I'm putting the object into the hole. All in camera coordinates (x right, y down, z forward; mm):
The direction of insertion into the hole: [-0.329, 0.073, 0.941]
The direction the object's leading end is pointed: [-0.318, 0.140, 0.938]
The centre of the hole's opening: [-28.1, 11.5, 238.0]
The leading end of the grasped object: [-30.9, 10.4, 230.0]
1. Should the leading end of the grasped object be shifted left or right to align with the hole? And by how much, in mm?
Right, 5.3 mm

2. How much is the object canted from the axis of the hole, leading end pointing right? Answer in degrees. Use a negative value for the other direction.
1

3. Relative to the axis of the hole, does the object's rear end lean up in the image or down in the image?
Up

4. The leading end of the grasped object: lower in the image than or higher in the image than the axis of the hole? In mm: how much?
Higher, 0.4 mm
